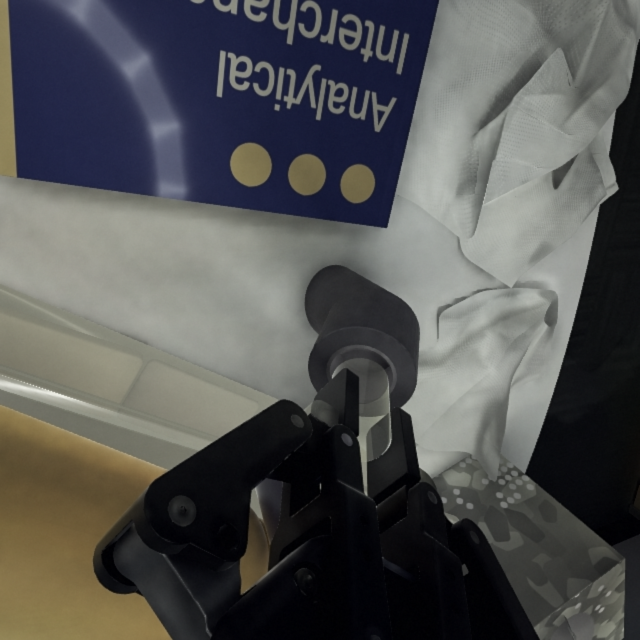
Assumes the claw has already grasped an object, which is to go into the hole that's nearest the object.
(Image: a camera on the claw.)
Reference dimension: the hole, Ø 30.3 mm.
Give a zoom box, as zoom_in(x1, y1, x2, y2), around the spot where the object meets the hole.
zoom_in(300, 300, 440, 440)
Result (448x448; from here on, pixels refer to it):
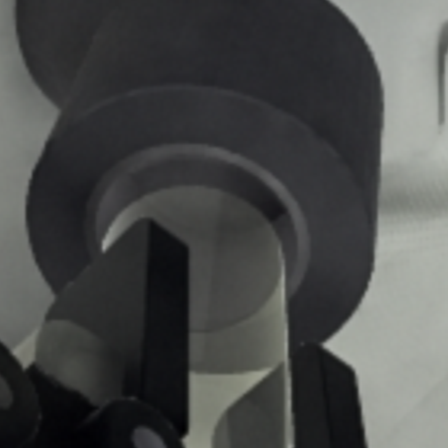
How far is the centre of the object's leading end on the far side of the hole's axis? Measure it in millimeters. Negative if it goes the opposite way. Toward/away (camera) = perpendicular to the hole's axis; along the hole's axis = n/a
+0.4
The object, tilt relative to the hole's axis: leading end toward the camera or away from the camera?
away
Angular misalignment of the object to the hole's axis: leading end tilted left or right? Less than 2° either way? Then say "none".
left
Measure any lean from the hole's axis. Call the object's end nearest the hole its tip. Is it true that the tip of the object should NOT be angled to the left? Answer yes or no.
yes
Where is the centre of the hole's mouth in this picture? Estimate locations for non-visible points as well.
(195, 240)
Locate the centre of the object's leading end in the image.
(191, 261)
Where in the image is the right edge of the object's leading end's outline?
(280, 277)
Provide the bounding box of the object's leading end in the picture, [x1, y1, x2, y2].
[102, 186, 282, 332]
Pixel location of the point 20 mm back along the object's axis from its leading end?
(190, 351)
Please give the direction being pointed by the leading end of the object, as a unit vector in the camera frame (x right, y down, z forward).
[0.09, -0.47, 0.88]
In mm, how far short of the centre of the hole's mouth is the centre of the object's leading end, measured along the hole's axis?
4.8 mm
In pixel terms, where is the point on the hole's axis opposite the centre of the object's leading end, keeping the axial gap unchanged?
(190, 259)
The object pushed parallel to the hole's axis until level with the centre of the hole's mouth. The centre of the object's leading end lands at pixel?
(196, 242)
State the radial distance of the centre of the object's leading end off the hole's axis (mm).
0.5
